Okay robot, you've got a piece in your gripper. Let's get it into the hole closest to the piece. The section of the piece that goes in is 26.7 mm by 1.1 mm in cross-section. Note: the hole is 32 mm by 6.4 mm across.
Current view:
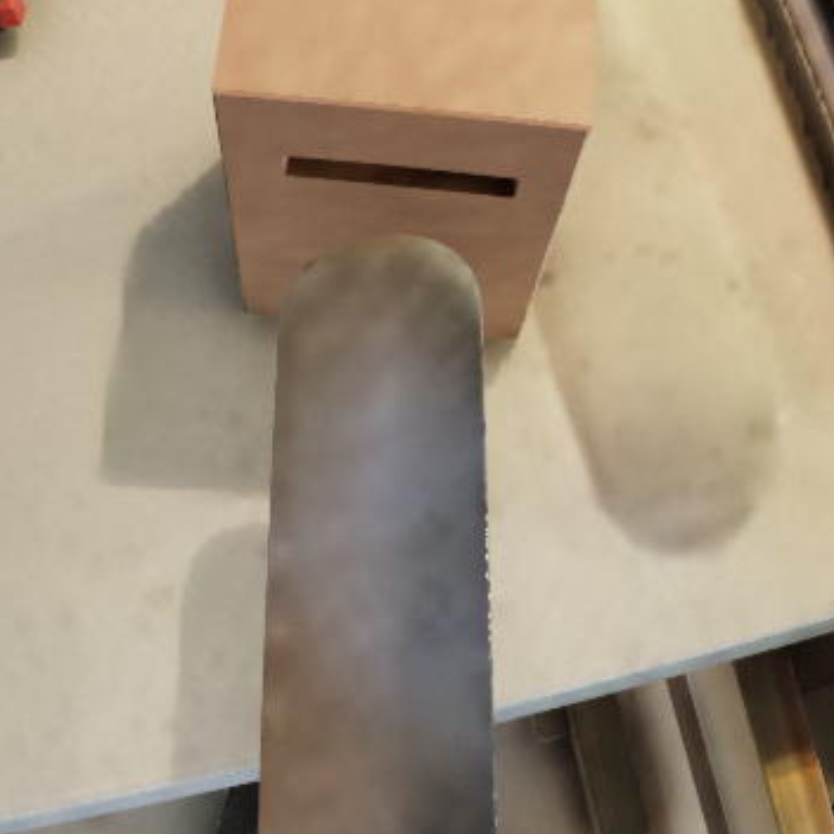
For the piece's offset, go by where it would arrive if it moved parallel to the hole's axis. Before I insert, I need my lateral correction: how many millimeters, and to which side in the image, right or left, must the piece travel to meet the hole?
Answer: 2 mm, right

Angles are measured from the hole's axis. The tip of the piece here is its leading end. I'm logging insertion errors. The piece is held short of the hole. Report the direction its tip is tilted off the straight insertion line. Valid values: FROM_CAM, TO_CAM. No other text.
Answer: FROM_CAM

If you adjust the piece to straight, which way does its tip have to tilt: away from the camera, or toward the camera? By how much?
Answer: Toward the camera, 7.6 degrees

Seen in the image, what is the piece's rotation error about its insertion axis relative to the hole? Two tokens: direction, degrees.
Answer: anticlockwise 14.6

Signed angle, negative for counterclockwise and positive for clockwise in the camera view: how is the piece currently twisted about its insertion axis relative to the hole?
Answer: -14.6°

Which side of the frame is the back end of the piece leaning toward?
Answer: Right

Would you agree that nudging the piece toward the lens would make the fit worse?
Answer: Yes

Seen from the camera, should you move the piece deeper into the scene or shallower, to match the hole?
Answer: Deeper

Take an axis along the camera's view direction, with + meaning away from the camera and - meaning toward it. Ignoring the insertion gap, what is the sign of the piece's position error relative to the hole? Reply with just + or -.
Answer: -
